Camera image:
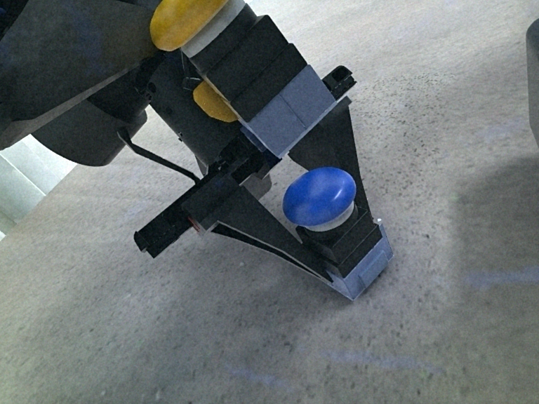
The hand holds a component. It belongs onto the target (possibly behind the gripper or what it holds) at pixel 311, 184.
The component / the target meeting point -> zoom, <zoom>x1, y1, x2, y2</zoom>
<zoom>150, 0, 460, 310</zoom>
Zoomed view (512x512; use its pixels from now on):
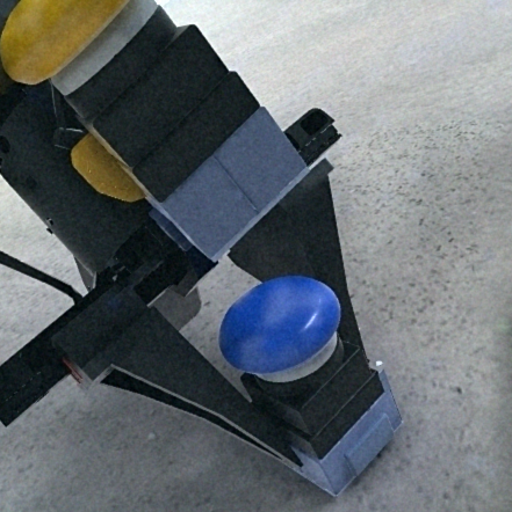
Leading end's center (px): (231, 205)
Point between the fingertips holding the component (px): (96, 5)
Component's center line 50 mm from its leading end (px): (106, 56)
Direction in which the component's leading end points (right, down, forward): [0.62, 0.61, 0.49]
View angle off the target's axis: 55 degrees
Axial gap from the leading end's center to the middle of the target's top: 36 mm
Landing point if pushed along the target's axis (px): (278, 301)
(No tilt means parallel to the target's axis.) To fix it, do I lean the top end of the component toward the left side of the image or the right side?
Right side
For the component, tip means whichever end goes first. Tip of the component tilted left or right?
Right
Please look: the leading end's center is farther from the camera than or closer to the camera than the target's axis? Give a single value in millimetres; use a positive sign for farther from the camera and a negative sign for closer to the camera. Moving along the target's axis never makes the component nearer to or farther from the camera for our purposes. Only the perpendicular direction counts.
-2
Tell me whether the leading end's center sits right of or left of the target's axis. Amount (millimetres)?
Right, 4 mm
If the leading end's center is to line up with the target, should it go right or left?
Left
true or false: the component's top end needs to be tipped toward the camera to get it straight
true
